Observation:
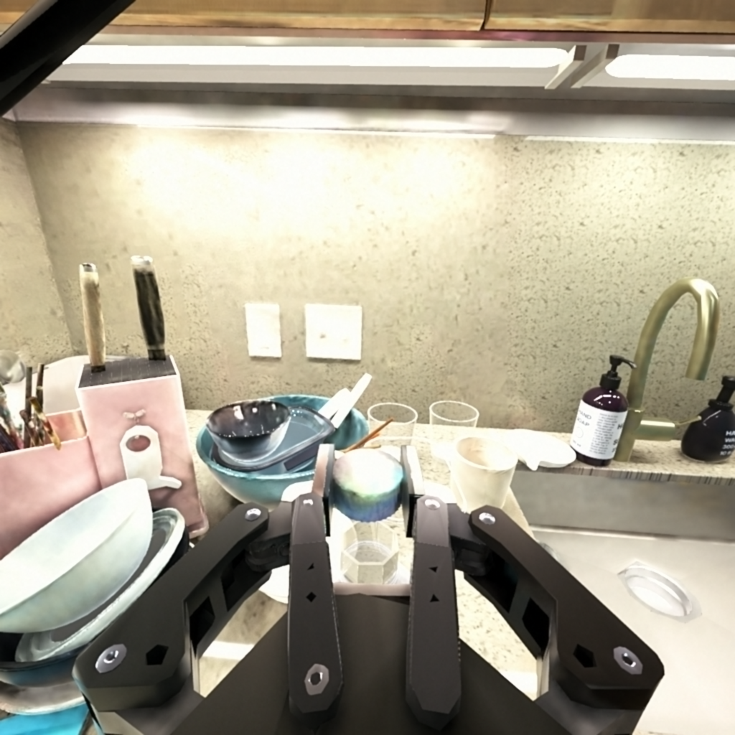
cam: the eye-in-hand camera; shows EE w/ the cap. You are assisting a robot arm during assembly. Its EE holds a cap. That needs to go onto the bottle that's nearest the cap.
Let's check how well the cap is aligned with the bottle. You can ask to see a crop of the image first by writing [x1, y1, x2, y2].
[290, 420, 470, 600]
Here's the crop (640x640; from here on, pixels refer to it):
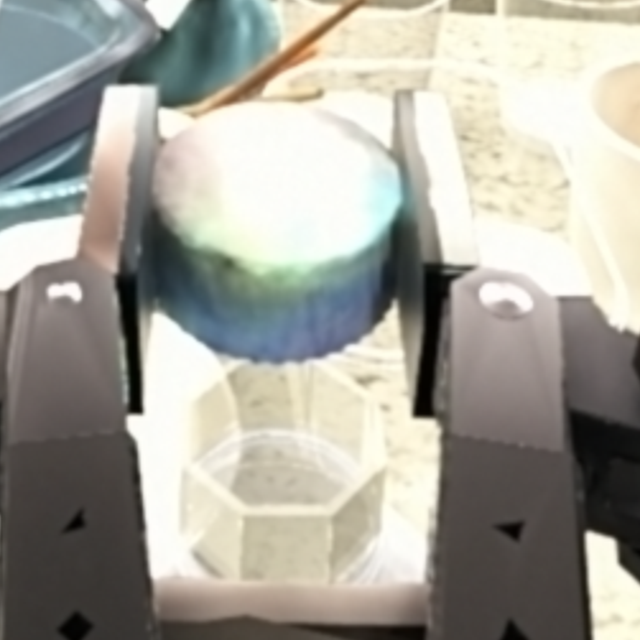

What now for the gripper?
Tilt the cap's tail end 4.2° away from the viewer, pivoting on its lower end. Move the cap 2.0 mm to the right and 9.2 mm toward the viewer. Then push it straight on.

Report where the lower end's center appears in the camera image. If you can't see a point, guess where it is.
[274, 266]

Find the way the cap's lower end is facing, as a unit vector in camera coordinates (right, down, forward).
[-0.04, 0.92, 0.39]

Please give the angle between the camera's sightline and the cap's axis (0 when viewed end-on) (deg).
46.9°

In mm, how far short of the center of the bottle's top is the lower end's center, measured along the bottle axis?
18.4 mm

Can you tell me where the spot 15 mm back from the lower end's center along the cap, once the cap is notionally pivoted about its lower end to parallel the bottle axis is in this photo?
[278, 170]

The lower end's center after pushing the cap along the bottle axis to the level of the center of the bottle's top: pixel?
[269, 375]
